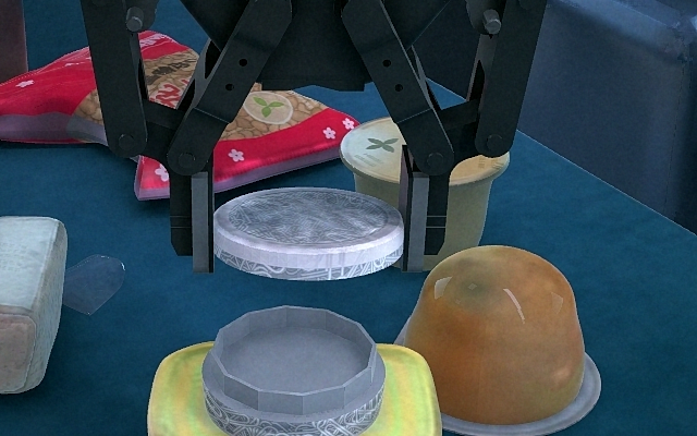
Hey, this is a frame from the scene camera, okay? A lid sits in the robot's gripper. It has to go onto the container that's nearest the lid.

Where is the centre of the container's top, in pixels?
(294, 348)
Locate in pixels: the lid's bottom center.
(308, 245)
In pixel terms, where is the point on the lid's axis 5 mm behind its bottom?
(308, 230)
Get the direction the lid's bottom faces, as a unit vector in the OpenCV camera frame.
[-0.02, 0.94, 0.33]
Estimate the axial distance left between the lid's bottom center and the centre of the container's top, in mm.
39.5 mm
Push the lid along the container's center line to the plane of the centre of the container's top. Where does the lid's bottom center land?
(306, 347)
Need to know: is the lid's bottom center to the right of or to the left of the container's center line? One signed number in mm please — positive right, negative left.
4.0
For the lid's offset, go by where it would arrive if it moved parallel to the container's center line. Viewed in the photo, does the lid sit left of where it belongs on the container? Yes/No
No
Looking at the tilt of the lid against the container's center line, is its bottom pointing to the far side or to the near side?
near side
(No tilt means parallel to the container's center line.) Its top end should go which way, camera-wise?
Toward the camera.
